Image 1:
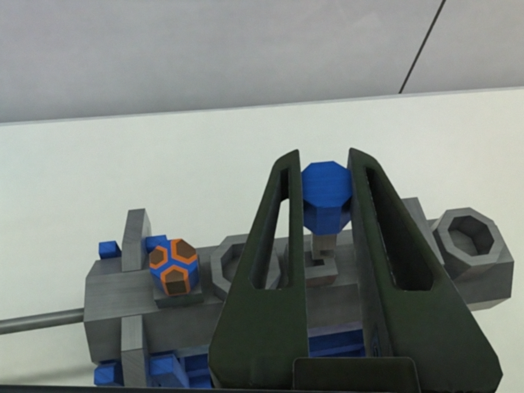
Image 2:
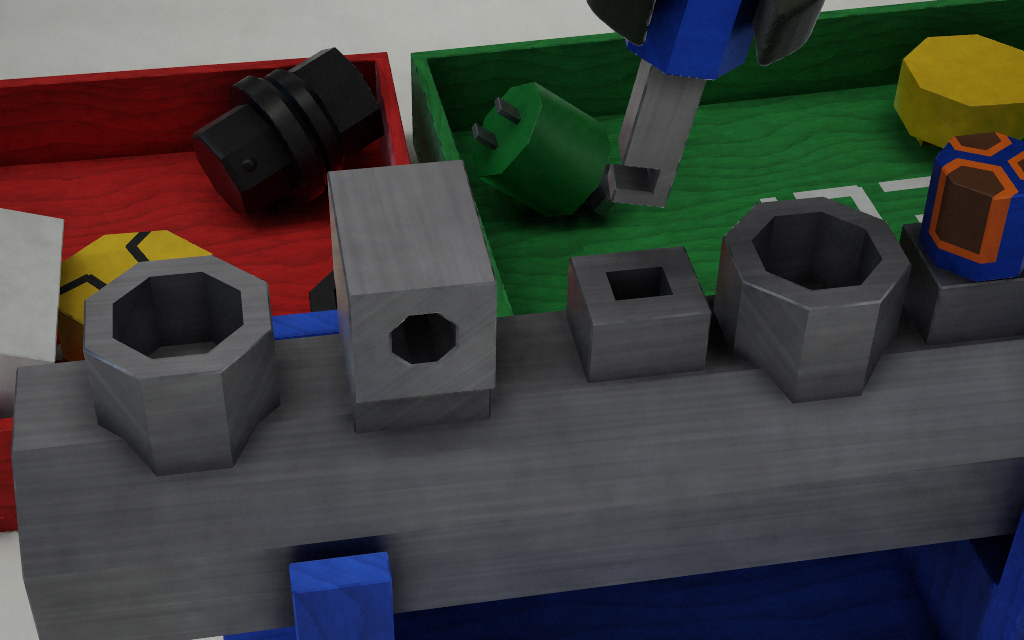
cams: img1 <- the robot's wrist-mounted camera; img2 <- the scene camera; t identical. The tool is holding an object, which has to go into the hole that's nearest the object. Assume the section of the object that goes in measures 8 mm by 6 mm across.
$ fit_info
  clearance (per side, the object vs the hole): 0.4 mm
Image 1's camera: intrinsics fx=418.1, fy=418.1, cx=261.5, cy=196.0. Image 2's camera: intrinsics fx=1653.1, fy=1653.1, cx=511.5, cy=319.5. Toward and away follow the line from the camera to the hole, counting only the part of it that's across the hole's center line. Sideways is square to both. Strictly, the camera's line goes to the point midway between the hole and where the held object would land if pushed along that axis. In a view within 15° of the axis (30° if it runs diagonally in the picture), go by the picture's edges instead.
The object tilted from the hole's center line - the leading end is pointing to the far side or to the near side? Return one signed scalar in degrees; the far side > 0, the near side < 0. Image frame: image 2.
3
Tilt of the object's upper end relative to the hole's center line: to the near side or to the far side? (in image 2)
Near side
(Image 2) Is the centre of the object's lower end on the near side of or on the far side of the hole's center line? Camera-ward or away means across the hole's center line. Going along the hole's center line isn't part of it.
Far side
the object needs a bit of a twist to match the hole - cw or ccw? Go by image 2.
ccw
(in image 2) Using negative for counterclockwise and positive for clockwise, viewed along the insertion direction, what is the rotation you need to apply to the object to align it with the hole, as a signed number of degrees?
-7°
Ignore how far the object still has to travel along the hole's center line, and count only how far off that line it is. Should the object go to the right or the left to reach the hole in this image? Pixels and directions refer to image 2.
The right
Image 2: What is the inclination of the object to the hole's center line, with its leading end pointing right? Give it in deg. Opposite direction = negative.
-10
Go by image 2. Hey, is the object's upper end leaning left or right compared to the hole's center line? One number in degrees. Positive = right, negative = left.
10
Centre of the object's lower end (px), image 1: (322, 251)
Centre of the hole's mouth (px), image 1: (312, 258)
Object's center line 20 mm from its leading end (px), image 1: (323, 223)
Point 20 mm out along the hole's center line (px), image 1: (321, 237)
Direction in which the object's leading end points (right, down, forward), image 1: [0.10, 0.57, 0.82]
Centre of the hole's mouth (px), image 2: (639, 283)
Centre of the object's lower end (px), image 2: (635, 192)
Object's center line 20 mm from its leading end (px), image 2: (670, 81)
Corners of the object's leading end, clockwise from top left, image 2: (606, 175), (660, 181), (665, 209), (610, 203)
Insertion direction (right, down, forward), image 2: [-0.02, 0.76, 0.65]
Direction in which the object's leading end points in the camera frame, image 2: [-0.18, 0.70, 0.69]
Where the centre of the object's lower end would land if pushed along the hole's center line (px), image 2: (629, 269)
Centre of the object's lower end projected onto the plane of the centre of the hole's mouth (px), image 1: (315, 266)
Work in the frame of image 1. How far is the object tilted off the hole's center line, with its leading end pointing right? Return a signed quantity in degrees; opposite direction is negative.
10
